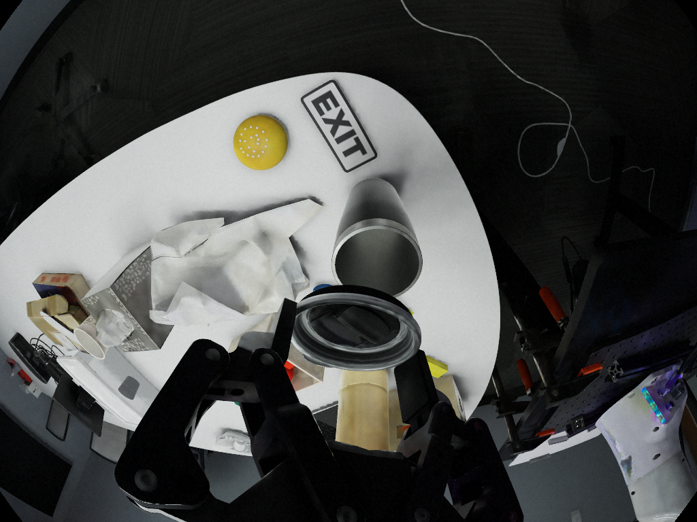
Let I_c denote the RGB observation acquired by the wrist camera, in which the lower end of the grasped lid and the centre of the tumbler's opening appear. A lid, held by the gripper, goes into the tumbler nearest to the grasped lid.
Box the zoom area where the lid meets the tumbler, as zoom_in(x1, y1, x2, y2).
zoom_in(200, 170, 470, 440)
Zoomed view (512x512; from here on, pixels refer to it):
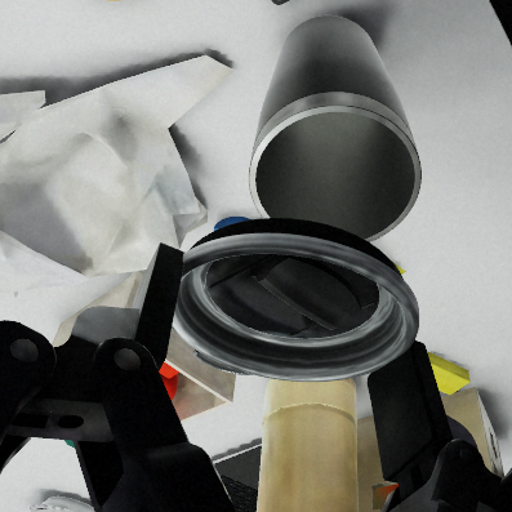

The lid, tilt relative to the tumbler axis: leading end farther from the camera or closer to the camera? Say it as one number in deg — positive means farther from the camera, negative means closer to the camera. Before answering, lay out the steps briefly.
Leading end at [292, 291]
10 mm back along its center line: [288, 321]
If it were straight, that would be at [291, 317]
The difference has a component of 4.1 px farther from the camera
At about 2.41 px/mm, that's 4.1 / 2.41 = 1.7 mm
Its rear end leans asin(1.7 / 10) = 10° that way, so its leading end points closer to the camera
=> -10

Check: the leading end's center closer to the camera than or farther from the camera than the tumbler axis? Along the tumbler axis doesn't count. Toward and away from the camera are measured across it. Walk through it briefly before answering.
Leading end at [292, 291], tumbler at [335, 183]
Gap along the axis ≈ 74.6 mm
Pushed straight in, it lands at [299, 153]
Its miss has a component of 30.3 px closer to the camera
Scale that way ≈ 2.1 px/mm
Offset = 30.3 / 2.1 = 14.4 mm
=> closer

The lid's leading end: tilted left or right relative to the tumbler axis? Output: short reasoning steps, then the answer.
Leading end at [292, 291]
10 mm back along its center line: [288, 321]
If it were straight, that would be at [291, 317]
The difference has a component of 3.1 px left
At about 3.69 px/mm, that's 3.1 / 3.69 = 0.8 mm
Its rear end leans asin(0.8 / 10) = 5° that way, so its leading end points right
=> right
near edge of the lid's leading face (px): [285, 215]
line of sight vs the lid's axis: 56 degrees
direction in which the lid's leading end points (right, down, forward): [0.13, -0.68, 0.72]
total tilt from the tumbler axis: 11 degrees
